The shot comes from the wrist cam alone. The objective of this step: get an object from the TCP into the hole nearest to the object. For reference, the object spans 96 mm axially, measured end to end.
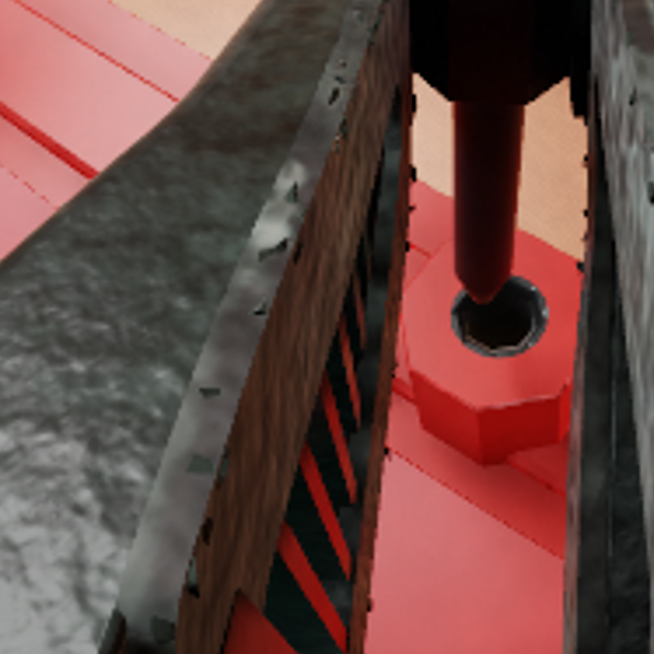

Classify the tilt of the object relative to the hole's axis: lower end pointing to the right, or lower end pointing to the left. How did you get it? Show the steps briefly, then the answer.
Lower end at x=481, y=293
30 mm back along its center line: x=488, y=115
If it were straight, that would be at x=465, y=113
The difference has a component of 23.1 px to the right
At about 12.08 px/mm, that's 23.1 / 12.08 = 1.9 mm
Its tail end leans asin(1.9 / 30) = 4° that way, so its lower end points to the left
=> left
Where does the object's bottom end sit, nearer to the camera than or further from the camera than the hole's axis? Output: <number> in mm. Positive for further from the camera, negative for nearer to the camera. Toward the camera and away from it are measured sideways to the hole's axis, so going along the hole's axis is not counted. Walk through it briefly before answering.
Lower end at x=481, y=293, hole at x=499, y=314
Gap along the axis ≈ 8.0 mm
Pushed straight in, it lands at x=485, y=329
Its miss has a component of 13.7 px nearer to the camera
Scale that way ≈ 7.89 px/mm
Offset = 13.7 / 7.89 = 1.7 mm
=> -1.7
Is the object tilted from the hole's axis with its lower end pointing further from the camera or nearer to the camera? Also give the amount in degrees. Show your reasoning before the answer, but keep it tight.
If it were straight, the object would be seen about 30° from end-on
It's seen about 29° from end-on
Its tail end leans 30 - 29 = 1° nearer to the camera, so its lower end points further from the camera
=> 1° further
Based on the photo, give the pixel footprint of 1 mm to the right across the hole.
9.0
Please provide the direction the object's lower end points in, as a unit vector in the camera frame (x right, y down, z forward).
[0.00, 0.62, 0.78]
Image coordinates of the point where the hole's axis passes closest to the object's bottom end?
x=496, y=278
